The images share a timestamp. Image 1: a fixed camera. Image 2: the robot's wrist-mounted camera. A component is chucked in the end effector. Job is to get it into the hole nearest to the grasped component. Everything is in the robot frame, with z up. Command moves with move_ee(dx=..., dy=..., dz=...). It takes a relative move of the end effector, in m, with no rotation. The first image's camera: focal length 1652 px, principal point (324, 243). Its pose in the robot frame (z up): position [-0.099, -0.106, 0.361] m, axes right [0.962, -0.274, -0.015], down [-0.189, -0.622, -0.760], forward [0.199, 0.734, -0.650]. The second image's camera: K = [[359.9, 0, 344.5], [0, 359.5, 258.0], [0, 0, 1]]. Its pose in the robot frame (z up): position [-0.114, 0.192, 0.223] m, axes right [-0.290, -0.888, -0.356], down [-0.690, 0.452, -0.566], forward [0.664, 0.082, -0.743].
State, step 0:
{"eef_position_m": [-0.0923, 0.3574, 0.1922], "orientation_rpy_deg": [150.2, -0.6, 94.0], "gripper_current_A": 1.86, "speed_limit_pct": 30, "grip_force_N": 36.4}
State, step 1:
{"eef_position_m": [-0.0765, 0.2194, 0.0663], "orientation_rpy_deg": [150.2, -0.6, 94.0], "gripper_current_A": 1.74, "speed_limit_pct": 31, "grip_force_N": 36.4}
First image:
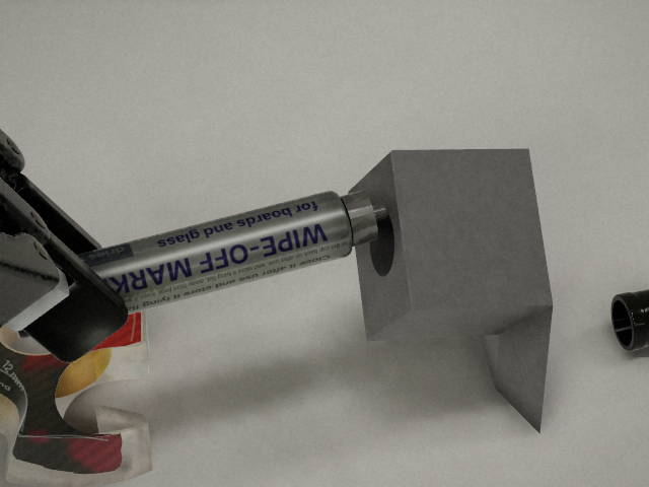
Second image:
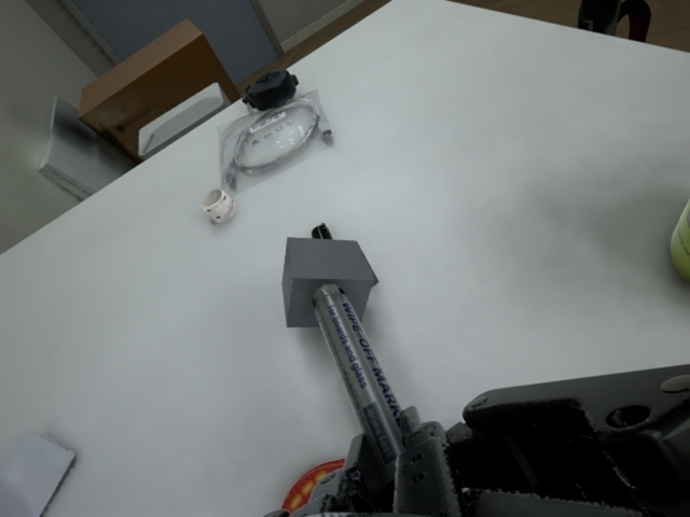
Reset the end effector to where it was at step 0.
move_ee(dx=-0.0158, dy=0.1380, dz=0.1259)
